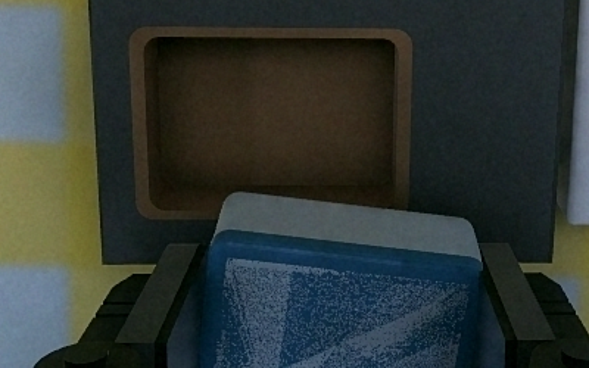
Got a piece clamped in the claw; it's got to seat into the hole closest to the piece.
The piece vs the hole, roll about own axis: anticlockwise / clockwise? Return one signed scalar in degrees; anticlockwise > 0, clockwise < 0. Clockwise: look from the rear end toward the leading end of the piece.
-7
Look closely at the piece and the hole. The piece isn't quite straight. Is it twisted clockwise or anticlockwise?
clockwise
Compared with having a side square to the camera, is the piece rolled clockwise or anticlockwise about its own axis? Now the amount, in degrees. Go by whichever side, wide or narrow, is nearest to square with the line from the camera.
Clockwise, 7°
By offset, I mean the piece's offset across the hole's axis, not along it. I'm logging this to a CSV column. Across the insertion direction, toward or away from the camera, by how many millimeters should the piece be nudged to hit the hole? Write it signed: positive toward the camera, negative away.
24.8
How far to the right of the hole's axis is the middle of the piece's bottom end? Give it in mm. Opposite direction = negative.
+14.3
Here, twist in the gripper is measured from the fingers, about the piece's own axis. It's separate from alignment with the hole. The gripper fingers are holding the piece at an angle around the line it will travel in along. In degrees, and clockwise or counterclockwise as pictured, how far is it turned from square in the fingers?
7 degrees, clockwise
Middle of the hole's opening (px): [272, 126]
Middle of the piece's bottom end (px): [339, 280]
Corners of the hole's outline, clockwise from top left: [142, 36], [398, 38], [395, 210], [149, 210]
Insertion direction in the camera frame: [-0.05, -0.22, 0.97]
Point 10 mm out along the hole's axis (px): [267, 146]
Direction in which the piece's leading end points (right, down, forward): [-0.04, -0.25, 0.97]
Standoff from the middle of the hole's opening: 6.1 mm
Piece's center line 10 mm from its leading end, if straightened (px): [339, 310]
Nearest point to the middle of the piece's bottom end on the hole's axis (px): [269, 138]
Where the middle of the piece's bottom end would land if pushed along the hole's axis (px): [339, 263]
